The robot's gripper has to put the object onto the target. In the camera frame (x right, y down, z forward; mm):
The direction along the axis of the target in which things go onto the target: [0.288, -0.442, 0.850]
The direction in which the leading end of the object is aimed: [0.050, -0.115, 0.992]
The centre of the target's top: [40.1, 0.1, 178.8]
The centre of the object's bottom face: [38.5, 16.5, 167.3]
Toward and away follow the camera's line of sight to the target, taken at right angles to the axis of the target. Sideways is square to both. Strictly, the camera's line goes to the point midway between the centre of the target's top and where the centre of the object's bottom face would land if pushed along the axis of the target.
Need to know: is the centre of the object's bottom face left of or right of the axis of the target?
right

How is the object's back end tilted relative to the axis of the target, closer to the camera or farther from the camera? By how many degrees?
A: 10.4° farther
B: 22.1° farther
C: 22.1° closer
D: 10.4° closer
C

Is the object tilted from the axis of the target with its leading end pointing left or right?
left

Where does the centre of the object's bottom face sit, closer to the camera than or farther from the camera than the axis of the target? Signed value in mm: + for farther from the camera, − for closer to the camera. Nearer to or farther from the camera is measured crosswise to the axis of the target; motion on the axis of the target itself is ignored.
+9.0
